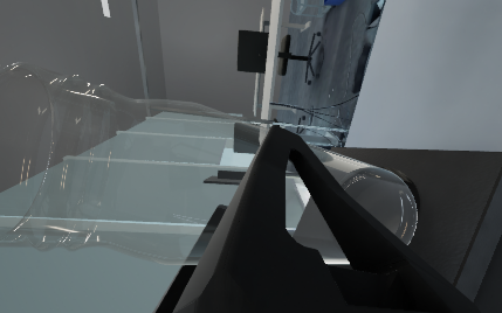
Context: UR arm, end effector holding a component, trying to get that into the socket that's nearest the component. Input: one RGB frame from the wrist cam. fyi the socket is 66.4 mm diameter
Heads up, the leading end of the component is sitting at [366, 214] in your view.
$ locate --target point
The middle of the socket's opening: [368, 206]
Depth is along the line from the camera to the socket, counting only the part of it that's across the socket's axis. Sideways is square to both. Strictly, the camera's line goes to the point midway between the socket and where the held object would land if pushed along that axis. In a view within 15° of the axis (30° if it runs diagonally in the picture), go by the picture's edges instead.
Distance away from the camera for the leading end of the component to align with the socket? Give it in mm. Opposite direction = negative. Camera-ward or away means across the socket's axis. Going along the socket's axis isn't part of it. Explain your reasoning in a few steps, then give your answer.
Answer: Leading end at [366, 214], socket at [368, 206]
Gap along the axis ≈ 12.9 mm
Pushed straight in, it lands at [376, 220]
Its miss has a component of 13.9 px closer to the camera
Scale that way ≈ 1.28 px/mm
Offset = 13.9 / 1.28 = 10.9 mm
Answer: 10.9
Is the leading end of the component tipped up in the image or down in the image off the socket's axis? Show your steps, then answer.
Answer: Leading end at [366, 214]
50 mm back along its center line: [312, 205]
If it were straight, that would be at [319, 188]
The difference has a component of 18.4 px down in the image
At about 1.72 px/mm, that's 18.4 / 1.72 = 10.7 mm
Its rear end leans asin(10.7 / 50) = 12° that way, so its leading end points up in the image
Answer: up
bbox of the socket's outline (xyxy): [330, 167, 419, 251]
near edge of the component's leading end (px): [411, 241]
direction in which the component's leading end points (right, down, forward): [0.87, 0.17, 0.46]
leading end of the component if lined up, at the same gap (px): [358, 201]
